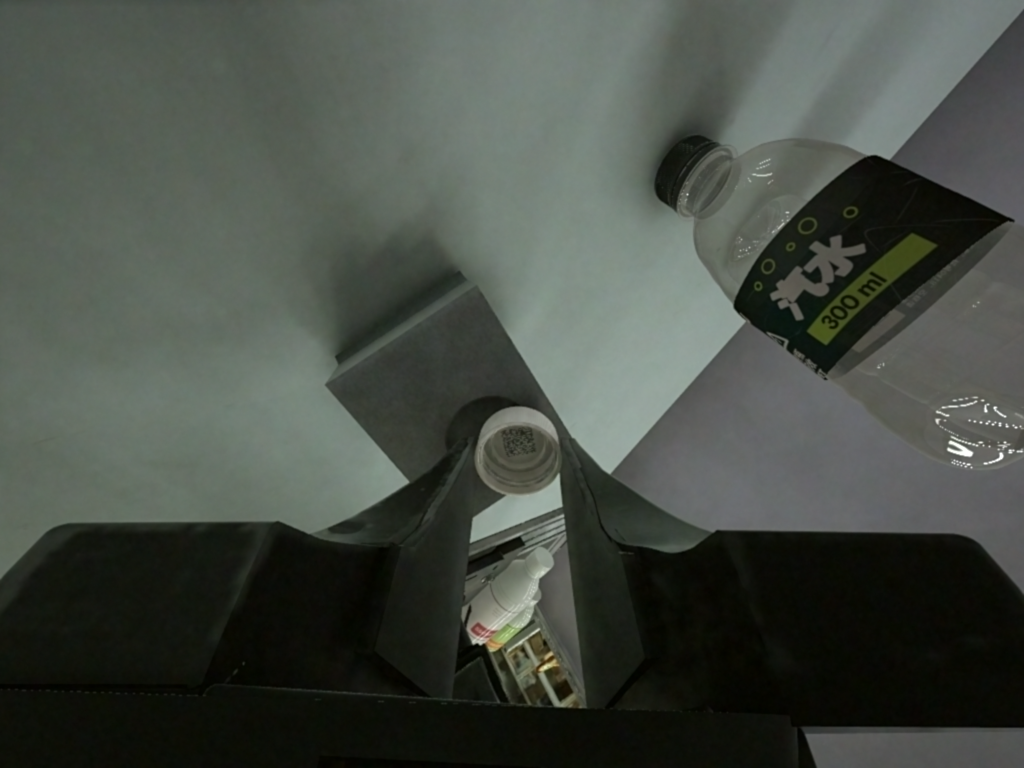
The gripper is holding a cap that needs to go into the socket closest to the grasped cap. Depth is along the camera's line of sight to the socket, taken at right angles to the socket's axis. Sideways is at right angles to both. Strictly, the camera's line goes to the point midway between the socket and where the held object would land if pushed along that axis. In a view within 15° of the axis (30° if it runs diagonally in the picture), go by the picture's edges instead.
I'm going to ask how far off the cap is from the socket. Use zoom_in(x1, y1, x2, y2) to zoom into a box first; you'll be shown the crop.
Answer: zoom_in(380, 300, 650, 570)
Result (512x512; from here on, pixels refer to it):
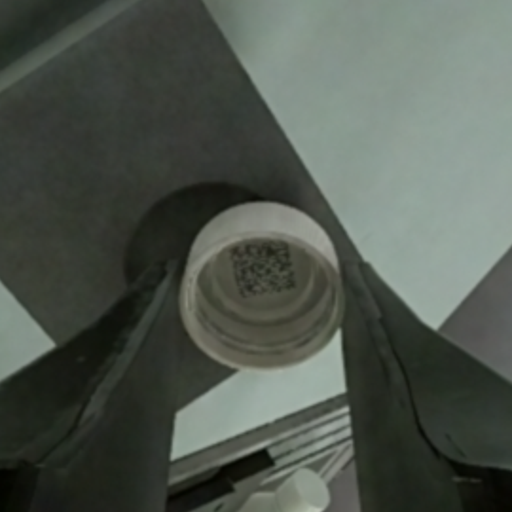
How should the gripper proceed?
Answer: Swing the cap's rear end 15° right, pivoting on its leading end. Move the cap 9.4 mm left and 4.2 mm toward the camera. Then guide it straight in.
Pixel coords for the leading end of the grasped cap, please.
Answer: (262, 265)
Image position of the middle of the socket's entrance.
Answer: (208, 261)
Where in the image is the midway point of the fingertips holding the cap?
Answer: (261, 258)
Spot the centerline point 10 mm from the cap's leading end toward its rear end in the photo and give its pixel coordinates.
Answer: (261, 292)
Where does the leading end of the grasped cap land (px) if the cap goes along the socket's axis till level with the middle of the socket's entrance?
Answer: (258, 257)
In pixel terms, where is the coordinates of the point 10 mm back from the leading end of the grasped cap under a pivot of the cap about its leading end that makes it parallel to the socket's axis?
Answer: (275, 288)
